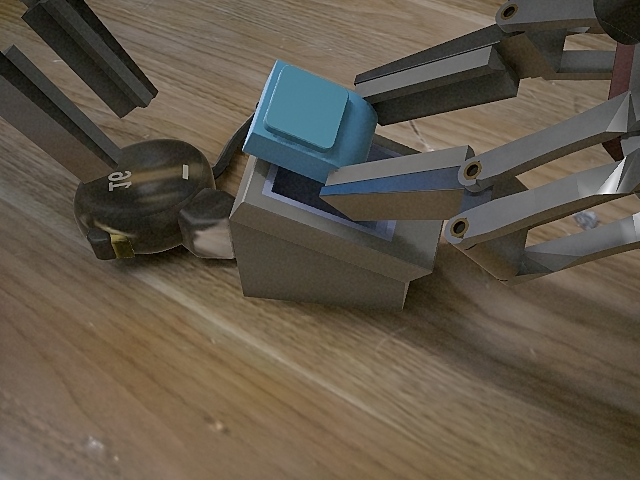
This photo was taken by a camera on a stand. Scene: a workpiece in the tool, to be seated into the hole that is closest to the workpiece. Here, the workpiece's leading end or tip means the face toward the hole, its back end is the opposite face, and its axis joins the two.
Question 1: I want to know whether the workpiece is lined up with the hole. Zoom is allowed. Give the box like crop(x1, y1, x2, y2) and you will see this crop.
crop(110, 0, 480, 370)
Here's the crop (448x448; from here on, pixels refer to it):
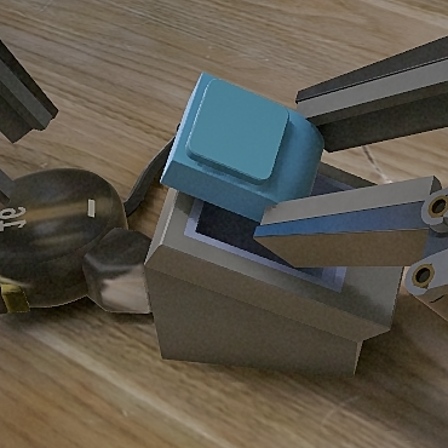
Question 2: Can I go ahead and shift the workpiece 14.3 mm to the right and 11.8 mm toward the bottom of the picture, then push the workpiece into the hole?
Yes. It's already straight, so go ahead.
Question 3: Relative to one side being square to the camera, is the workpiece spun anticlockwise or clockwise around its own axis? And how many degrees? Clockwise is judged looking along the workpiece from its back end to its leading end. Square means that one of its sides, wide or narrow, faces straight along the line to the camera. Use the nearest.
Anticlockwise, 17°
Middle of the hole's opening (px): (278, 212)
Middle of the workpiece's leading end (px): (242, 168)
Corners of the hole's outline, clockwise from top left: (223, 141), (355, 194), (333, 283), (194, 231)
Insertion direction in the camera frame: [-0.31, 0.22, 0.93]
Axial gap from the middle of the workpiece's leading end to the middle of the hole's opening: 5.7 mm
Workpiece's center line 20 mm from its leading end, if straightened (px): (261, 145)
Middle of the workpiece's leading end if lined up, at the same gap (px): (284, 207)
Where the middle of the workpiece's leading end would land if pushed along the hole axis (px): (237, 174)
